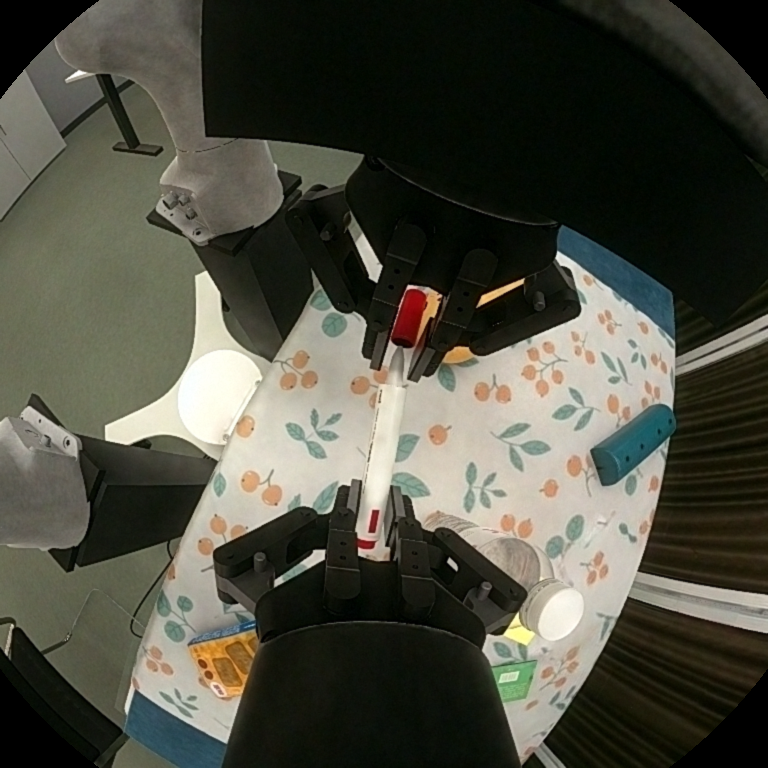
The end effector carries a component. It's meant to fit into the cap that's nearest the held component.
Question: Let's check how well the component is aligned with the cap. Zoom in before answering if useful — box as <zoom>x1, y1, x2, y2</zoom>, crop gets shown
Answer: <zoom>350, 310, 450, 410</zoom>
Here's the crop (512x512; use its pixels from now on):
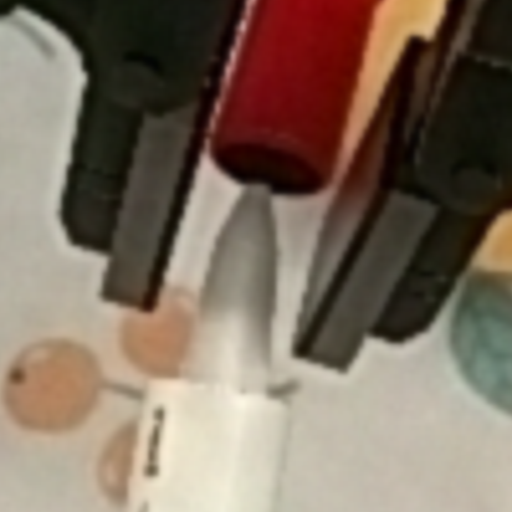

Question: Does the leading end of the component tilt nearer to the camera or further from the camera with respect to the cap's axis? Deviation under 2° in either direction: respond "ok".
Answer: Nearer

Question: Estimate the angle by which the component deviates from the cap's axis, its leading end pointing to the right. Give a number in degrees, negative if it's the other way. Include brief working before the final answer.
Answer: Leading end at [257, 185]
30 mm back along its center line: [215, 427]
If it were straight, that would be at [192, 413]
The difference has a component of 26.6 px to the right
At about 8.5 px/mm, that's 26.6 / 8.5 = 3.1 mm
Its tail end leans asin(3.1 / 30) = 6° that way, so its leading end points to the left
=> -6

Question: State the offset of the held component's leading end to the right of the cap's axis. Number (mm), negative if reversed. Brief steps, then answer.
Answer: Leading end at [257, 185], cap at [268, 170]
Gap along the axis ≈ 2.5 mm
Pushed straight in, it lands at [262, 167]
Its miss has a component of 6.1 px to the left
Scale that way ≈ 8.17 px/mm
Offset = 6.1 / 8.17 = 0.7 mm
=> -0.7

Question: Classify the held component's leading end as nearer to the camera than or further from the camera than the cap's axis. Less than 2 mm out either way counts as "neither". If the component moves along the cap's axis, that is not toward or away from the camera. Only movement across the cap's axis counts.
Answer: neither

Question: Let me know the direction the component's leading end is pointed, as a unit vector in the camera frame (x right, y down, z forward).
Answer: [0.17, -0.98, 0.11]

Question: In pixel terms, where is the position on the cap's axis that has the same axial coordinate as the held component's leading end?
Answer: [263, 188]
